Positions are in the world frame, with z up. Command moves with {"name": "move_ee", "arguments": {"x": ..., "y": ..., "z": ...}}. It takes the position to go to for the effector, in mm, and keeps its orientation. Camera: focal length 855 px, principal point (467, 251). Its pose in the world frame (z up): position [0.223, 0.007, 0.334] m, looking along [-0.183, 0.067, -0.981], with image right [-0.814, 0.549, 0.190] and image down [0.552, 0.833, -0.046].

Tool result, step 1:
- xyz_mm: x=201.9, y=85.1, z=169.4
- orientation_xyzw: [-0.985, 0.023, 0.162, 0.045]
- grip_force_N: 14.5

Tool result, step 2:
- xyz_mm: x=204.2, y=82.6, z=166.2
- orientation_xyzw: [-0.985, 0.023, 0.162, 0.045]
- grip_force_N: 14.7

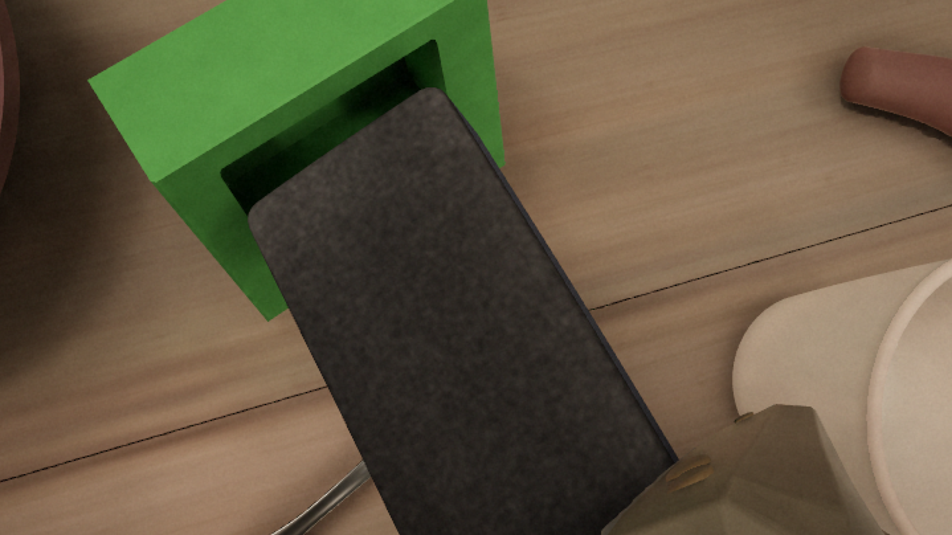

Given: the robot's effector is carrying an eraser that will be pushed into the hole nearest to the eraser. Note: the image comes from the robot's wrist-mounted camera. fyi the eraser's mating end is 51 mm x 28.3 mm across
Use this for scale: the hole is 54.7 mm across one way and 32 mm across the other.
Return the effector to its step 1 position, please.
{"name": "move_ee", "arguments": {"x": 201.9, "y": 85.1, "z": 169.4}}
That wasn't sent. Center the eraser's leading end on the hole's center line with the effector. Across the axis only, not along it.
{"name": "move_ee", "arguments": {"x": 204.5, "y": 82.5, "z": 166.4}}
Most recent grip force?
14.7 N
